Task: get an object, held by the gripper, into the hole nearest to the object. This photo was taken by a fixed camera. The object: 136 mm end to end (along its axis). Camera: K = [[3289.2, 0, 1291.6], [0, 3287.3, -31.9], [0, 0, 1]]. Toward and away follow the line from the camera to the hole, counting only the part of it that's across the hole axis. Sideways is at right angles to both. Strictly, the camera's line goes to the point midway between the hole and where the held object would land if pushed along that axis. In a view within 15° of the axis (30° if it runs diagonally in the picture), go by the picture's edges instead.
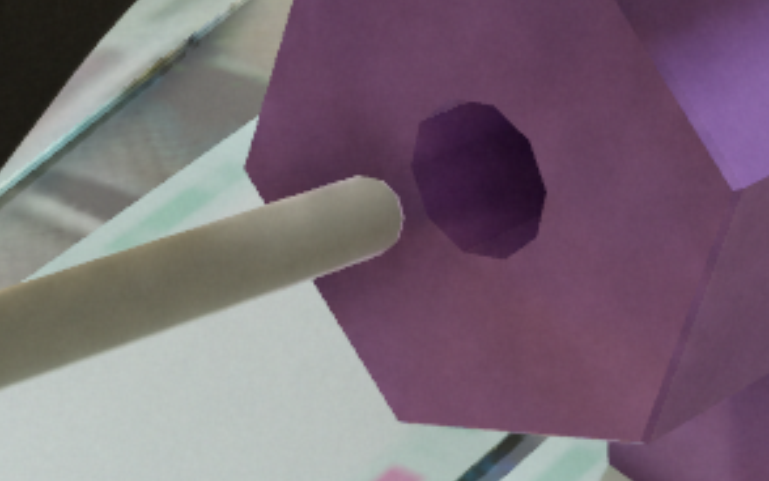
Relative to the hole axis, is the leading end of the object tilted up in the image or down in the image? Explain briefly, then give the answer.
Leading end at (377, 212)
20 mm back along its center line: (146, 290)
If it were straight, that would be at (154, 310)
The difference has a component of 21.2 px up in the image
At about 16.61 px/mm, that's 21.2 / 16.61 = 1.3 mm
Its rear end leans asin(1.3 / 20) = 4° that way, so its leading end points down in the image
So: down
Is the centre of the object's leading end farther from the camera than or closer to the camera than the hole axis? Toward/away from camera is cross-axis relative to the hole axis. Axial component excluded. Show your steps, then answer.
Leading end at (377, 212), hole at (478, 179)
Gap along the axis ≈ 4.8 mm
Pushed straight in, it lands at (425, 191)
Its miss has a component of 52.4 px farther from the camera
Scale that way ≈ 11.25 px/mm
Offset = 52.4 / 11.25 = 4.7 mm
So: farther
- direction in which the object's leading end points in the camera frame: [0.45, -0.17, 0.88]
